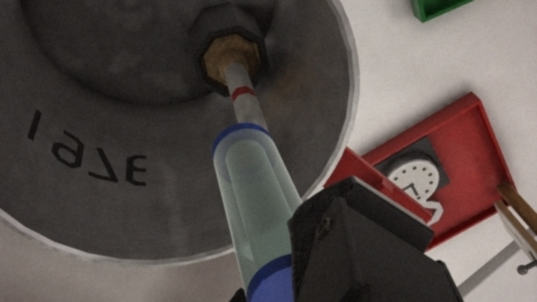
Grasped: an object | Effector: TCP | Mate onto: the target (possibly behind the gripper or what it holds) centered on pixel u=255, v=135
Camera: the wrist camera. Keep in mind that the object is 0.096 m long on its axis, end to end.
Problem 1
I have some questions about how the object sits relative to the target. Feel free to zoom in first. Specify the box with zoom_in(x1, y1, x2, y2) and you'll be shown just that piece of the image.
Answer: zoom_in(170, 110, 300, 240)
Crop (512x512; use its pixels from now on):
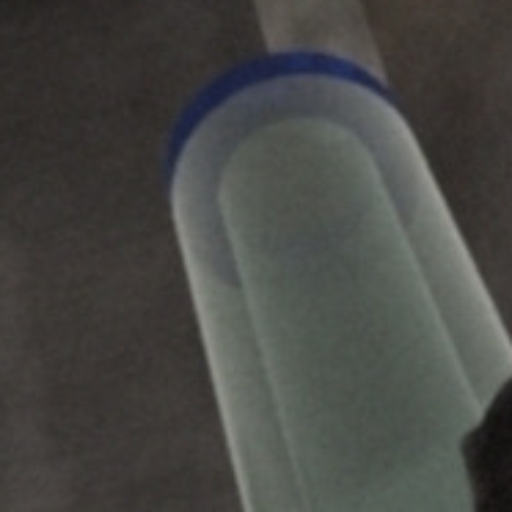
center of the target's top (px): (337, 101)
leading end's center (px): (289, 163)
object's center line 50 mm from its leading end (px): (376, 411)
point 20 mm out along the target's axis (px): (368, 197)
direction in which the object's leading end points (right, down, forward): [-0.20, -0.46, 0.87]
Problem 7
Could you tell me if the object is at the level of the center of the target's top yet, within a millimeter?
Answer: no
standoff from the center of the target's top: 9.0 mm
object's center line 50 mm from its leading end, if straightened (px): (369, 455)
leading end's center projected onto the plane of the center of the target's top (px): (277, 121)
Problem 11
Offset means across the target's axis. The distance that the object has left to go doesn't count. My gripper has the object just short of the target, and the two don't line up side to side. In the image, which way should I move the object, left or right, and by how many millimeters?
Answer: Right, 7.3 mm
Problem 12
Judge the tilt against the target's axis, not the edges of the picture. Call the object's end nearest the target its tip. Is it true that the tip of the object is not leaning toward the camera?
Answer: Yes
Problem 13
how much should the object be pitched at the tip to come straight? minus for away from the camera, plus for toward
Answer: +5°
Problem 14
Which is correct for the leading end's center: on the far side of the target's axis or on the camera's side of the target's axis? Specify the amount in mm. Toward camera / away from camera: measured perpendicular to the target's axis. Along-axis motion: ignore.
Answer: far side, 0.3 mm
